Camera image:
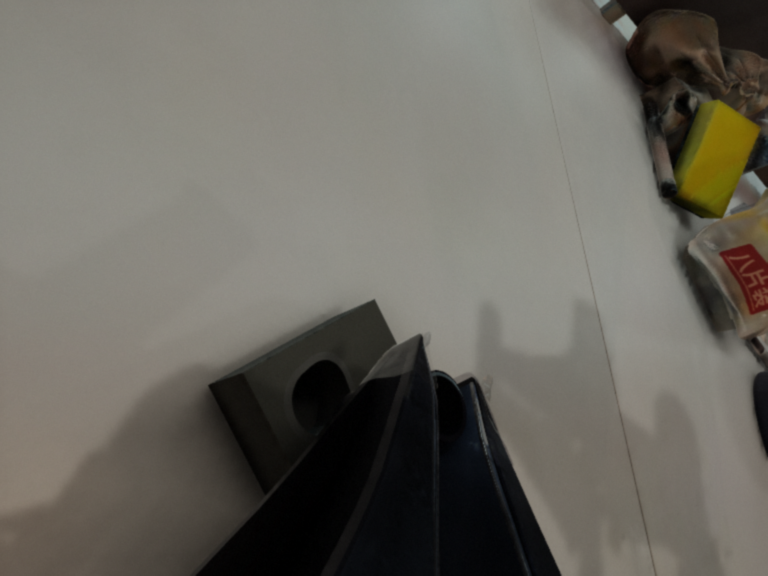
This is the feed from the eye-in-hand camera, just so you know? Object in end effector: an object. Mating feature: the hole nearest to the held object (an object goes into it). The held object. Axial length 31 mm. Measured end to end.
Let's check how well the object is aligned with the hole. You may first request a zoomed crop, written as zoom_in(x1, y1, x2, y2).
zoom_in(230, 310, 470, 550)
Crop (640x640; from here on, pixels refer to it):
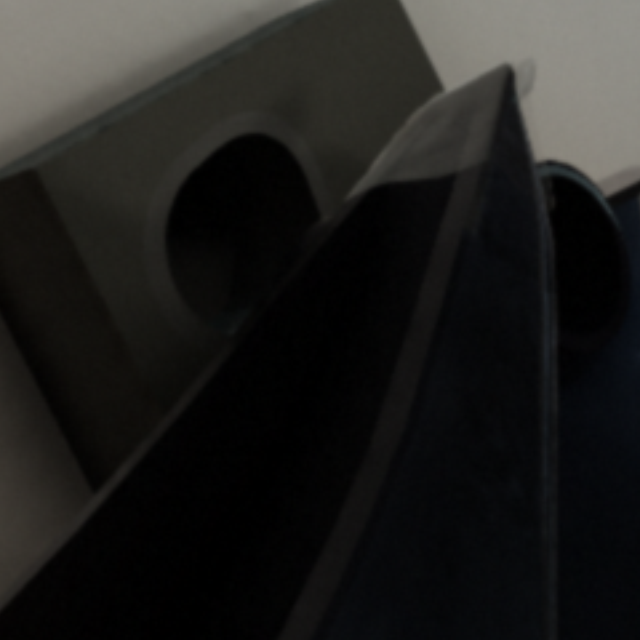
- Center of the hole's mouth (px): [251, 231]
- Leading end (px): [332, 306]
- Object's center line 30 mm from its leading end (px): [565, 245]
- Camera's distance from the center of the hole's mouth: 12.0 cm
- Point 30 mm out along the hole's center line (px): [444, 195]
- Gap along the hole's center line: 7.1 mm
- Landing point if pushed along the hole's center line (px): [291, 309]

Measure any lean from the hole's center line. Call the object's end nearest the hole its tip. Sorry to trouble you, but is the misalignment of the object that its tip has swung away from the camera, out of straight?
No

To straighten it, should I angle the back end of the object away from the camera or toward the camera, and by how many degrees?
Toward the camera, 4 degrees

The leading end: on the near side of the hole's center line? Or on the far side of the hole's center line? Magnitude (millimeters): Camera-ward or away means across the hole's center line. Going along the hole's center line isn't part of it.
Far side, 3.8 mm

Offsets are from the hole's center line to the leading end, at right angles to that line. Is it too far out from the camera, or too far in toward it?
Too far out from the camera, 3.8 mm.

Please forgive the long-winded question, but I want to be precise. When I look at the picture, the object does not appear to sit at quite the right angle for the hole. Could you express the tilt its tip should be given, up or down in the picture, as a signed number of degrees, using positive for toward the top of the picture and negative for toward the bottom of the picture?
+6°

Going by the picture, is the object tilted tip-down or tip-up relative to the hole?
tip-down
